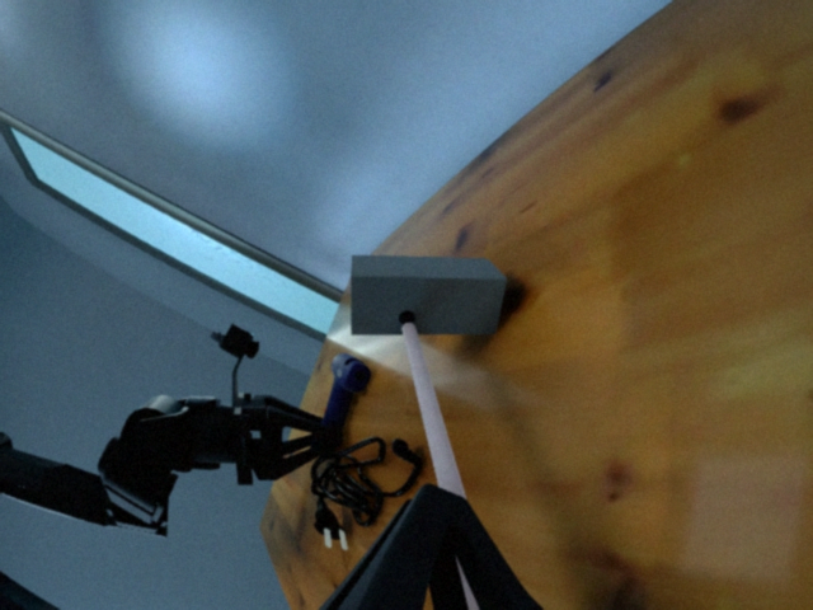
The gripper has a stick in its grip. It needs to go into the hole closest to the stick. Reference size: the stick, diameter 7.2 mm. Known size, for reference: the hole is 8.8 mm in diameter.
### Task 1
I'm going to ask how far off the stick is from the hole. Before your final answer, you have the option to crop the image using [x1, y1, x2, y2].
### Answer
[340, 270, 470, 400]
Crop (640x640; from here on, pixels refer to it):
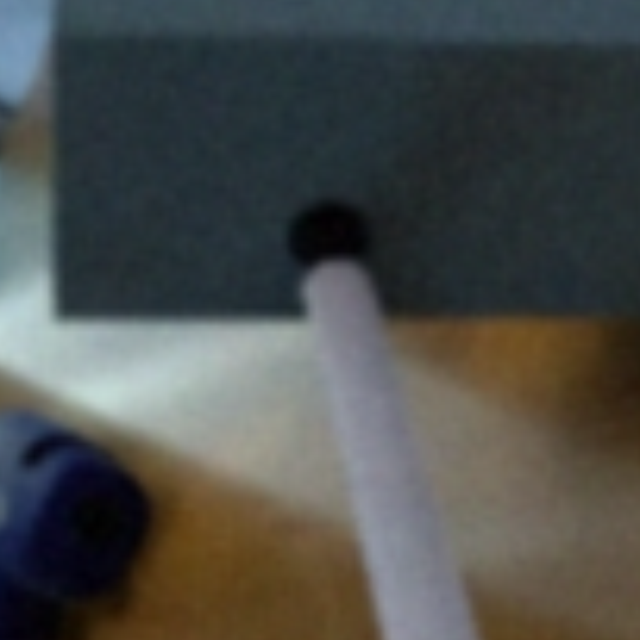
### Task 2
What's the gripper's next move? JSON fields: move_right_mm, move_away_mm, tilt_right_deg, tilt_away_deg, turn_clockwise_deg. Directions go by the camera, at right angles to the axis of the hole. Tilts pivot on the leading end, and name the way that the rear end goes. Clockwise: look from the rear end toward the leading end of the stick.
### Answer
{"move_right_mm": 0.5, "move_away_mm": -5.5, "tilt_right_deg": 0, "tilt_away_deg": 1, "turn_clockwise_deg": 0}
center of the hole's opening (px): (328, 238)
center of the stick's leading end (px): (336, 286)
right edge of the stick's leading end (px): (368, 278)
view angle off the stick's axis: 31°
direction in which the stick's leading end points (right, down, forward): [-0.13, -0.44, 0.89]
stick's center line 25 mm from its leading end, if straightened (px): (370, 418)
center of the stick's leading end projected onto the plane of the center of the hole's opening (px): (334, 282)
